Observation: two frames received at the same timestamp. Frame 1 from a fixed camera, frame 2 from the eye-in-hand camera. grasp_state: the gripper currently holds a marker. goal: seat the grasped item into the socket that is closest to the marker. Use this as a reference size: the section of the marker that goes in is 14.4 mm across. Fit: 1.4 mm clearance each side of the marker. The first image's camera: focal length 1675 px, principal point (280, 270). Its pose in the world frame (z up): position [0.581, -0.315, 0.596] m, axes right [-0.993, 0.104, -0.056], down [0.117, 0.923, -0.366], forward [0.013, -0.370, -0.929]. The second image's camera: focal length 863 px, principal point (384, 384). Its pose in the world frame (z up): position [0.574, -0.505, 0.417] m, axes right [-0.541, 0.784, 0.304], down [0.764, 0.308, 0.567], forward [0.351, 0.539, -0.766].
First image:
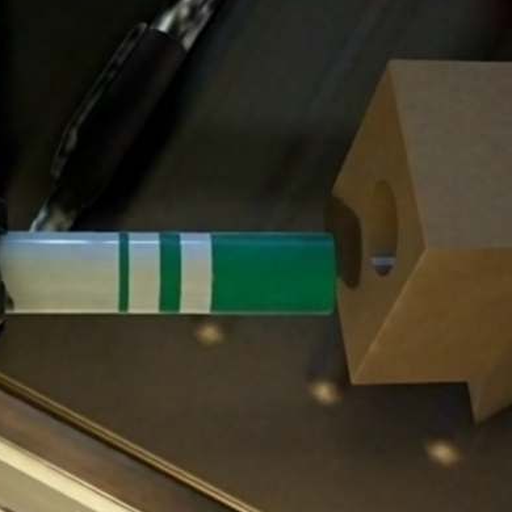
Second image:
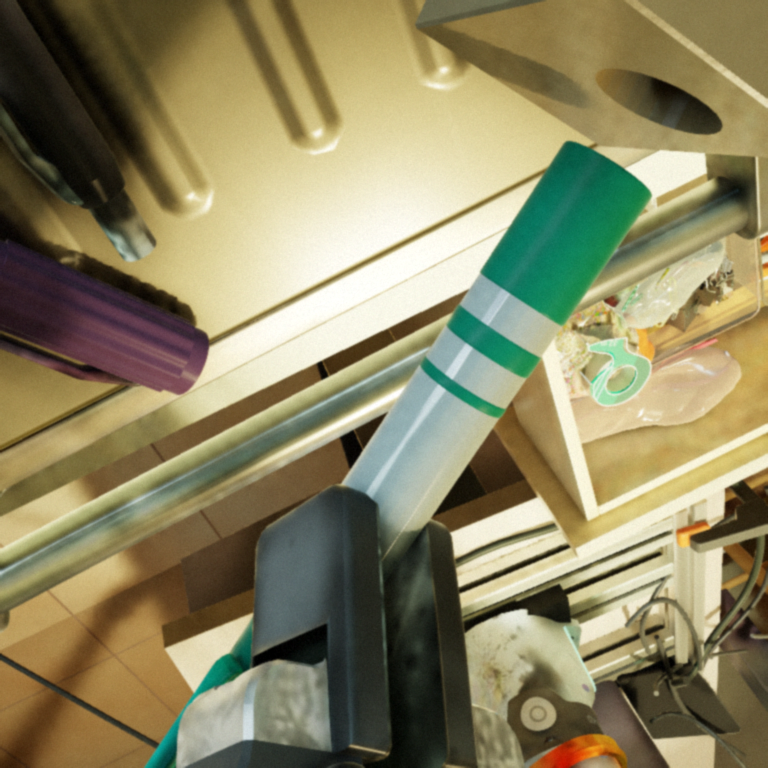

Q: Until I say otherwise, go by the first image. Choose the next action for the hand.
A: Tilt the marker's back end 8 degrees toward the camera, pivoting on its leading end. Move the marker 8.0 mm up in the image and 6.1 mm toward the camera. Then slide it straight in.
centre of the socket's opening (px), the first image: (382, 228)
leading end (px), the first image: (331, 273)
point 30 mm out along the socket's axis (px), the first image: (216, 228)
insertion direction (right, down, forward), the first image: [0.97, -0.01, 0.25]
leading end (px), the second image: (609, 168)
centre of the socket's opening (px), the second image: (657, 102)
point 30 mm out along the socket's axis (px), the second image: (549, 315)
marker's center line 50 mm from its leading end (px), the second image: (415, 456)
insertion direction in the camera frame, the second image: [0.43, -0.89, -0.12]
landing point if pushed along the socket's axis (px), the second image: (635, 116)
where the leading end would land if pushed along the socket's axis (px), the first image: (372, 273)
